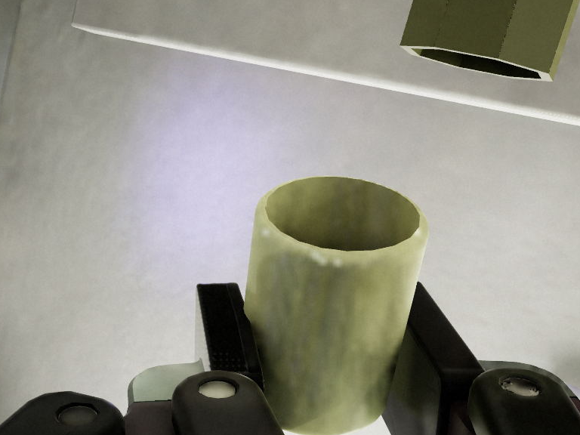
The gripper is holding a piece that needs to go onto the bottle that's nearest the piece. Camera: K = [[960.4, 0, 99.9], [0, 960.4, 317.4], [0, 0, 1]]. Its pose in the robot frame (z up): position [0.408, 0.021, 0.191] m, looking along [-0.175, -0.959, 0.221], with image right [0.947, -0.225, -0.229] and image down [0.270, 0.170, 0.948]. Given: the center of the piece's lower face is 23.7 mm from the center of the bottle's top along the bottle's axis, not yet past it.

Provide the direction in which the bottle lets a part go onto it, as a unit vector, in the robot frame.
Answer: [0.00, 0.00, -1.00]

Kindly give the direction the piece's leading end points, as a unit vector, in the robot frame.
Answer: [-0.14, 0.43, -0.89]

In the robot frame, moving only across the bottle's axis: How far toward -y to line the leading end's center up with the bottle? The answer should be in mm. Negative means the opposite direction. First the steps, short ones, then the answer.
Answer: Move to the right ≈ 11.6 mm, along [1.00, 0.07, 0.00]
Move away from the viewer ≈ -1.7 mm, along [0.07, -1.00, 0.00]
y: 11.6 × 0.07 + -1.7 × -1.0 = 2.5 mm
Final answer: -2.5

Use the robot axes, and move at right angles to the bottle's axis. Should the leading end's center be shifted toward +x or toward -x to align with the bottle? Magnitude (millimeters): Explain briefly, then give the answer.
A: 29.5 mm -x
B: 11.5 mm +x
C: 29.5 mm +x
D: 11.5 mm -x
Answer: Move to the right ≈ 11.6 mm, along [1.00, 0.07, 0.00]
Move away from the viewer ≈ -1.7 mm, along [0.07, -1.00, 0.00]
x: 11.6 × 1.0 + -1.7 × 0.07 = 11.5 mm
Final answer: B

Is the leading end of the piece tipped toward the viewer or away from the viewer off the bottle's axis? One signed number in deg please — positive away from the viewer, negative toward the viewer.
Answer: -26

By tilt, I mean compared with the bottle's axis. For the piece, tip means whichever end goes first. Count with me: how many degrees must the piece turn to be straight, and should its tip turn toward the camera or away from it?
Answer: 26 degrees, away from the camera.

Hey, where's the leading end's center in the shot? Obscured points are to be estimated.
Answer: (341, 211)

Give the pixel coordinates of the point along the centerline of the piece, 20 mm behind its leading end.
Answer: (325, 322)

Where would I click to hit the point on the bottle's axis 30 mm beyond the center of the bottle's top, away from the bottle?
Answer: (408, 275)

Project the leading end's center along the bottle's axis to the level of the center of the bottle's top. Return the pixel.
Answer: (389, 46)
